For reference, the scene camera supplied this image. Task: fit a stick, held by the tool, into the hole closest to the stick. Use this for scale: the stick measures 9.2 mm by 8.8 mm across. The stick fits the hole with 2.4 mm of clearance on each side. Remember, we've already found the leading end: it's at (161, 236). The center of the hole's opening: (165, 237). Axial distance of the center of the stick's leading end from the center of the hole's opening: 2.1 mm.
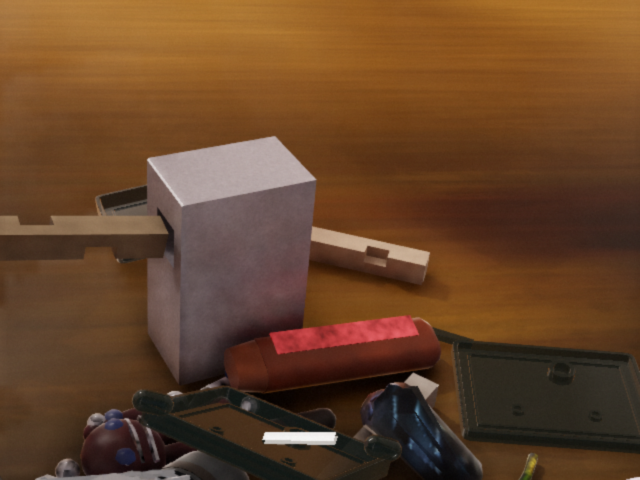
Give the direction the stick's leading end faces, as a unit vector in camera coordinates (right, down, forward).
[0.89, -0.01, 0.46]
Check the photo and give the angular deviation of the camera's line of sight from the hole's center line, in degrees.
73
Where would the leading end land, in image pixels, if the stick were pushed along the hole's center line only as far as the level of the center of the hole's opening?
(168, 235)
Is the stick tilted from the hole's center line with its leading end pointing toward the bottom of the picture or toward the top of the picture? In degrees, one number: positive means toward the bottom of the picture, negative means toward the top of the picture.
11
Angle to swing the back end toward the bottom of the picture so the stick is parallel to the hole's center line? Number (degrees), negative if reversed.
11
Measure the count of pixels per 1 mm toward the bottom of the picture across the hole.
3.3
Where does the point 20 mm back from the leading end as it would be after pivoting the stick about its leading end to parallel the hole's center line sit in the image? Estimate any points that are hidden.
(96, 250)
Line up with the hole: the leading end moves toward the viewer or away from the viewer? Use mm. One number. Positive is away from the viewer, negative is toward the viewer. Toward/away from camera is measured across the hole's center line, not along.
3.0
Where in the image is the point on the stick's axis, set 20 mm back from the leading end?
(95, 237)
